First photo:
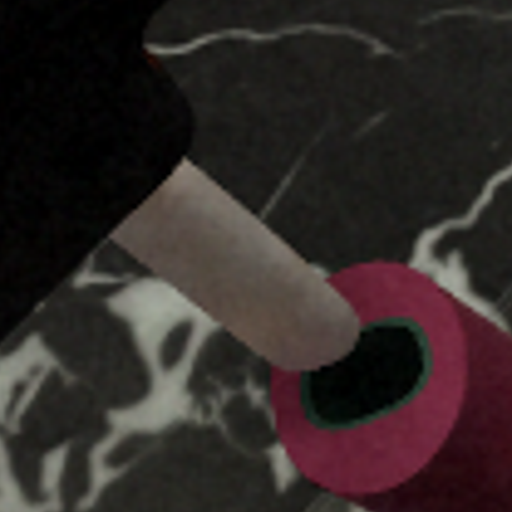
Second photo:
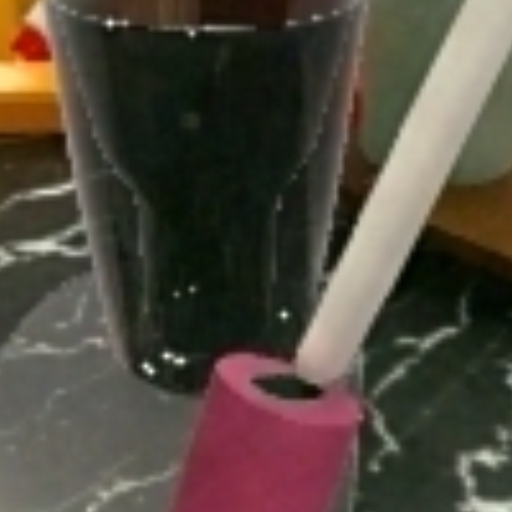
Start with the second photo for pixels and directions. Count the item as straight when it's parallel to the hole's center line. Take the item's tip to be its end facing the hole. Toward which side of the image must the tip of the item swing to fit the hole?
Right

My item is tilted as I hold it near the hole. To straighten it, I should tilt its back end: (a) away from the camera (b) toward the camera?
a

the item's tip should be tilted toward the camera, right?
yes

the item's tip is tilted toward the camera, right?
no

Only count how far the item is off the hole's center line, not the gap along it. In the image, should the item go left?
Yes

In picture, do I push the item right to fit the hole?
No
